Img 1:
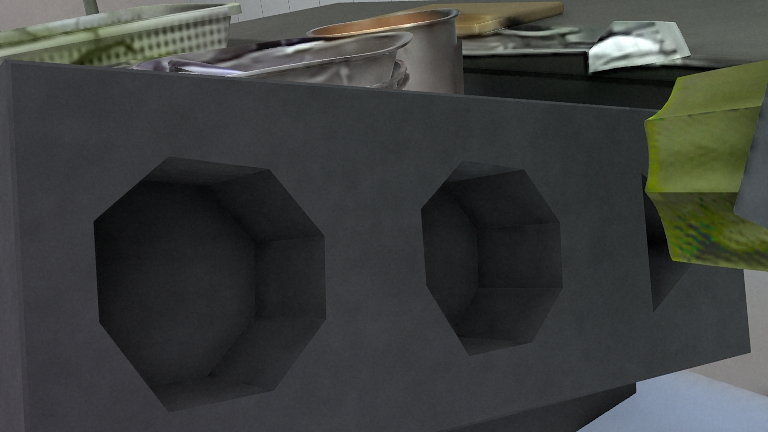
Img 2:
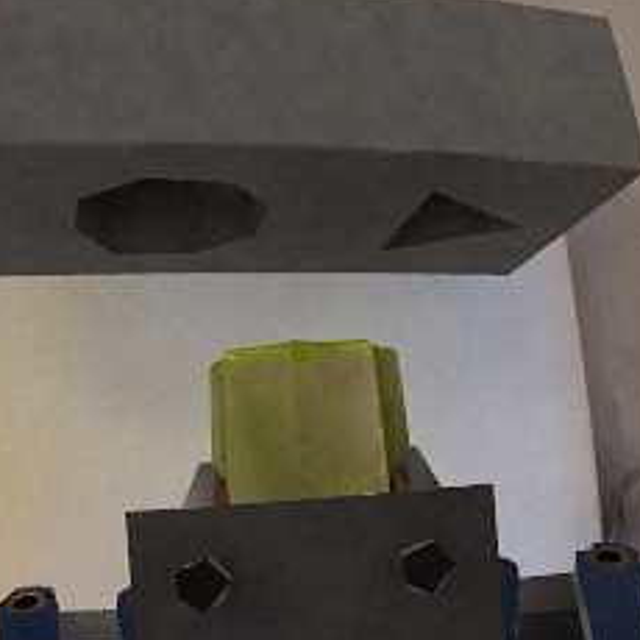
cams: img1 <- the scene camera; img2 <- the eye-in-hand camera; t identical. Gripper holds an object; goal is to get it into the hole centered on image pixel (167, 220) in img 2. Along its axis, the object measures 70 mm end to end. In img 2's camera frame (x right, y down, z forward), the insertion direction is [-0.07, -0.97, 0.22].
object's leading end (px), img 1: (691, 170)
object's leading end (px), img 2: (298, 355)
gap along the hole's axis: 36.0 mm
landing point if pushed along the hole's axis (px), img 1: (558, 188)
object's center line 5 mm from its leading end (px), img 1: (714, 169)
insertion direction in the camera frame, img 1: [-0.59, 0.08, 0.80]

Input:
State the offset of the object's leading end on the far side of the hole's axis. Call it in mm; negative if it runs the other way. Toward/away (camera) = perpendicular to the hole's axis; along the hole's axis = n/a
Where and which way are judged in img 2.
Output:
-9.8

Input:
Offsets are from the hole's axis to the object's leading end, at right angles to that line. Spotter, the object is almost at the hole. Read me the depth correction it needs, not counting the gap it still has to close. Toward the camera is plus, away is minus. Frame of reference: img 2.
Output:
-9.8 mm
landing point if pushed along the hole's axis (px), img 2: (282, 193)
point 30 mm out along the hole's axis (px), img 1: (603, 250)
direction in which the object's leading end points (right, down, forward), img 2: [-0.07, -0.99, 0.13]
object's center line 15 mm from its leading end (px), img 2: (304, 428)
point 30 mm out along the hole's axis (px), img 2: (175, 349)
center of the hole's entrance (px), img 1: (495, 255)

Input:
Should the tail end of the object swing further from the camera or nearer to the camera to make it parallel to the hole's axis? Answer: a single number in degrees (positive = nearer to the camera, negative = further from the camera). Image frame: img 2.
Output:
5

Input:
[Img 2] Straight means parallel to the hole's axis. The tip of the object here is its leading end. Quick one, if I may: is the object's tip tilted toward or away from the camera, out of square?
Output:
Toward

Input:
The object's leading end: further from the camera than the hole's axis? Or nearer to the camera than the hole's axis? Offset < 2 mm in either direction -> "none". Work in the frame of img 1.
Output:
further

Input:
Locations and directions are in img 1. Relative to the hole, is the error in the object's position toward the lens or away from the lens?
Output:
Away from the lens

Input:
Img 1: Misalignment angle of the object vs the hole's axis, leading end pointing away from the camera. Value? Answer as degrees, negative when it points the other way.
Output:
-1
